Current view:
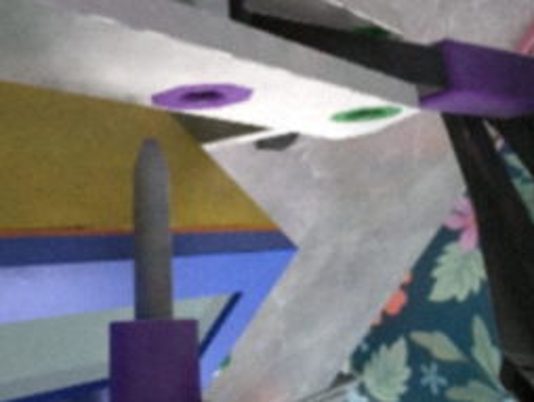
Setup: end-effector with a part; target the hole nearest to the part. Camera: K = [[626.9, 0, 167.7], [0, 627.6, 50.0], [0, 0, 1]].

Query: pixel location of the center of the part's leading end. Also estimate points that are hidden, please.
[150, 139]
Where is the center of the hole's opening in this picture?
[201, 97]
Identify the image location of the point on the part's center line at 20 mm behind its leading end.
[152, 263]
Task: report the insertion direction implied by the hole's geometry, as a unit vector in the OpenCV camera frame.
[-0.06, -0.95, 0.32]
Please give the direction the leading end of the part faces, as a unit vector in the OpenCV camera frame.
[-0.03, -0.91, 0.41]
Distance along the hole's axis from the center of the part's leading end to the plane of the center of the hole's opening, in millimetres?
6.1 mm
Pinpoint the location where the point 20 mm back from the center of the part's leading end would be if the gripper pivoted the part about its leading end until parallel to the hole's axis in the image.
[156, 263]
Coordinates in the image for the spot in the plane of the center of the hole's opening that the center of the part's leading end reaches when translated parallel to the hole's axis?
[148, 103]
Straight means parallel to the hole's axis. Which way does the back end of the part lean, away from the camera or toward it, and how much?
Toward the camera, 6 degrees.
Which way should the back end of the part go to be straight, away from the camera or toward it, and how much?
Away from the camera, 6 degrees.
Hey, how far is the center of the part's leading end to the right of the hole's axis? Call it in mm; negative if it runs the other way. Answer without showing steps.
-9.2
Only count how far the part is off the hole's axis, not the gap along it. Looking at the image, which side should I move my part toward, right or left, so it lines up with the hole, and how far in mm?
Right, 9.2 mm
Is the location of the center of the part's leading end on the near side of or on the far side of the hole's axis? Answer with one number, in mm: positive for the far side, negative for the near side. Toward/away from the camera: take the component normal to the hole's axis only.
+1.9
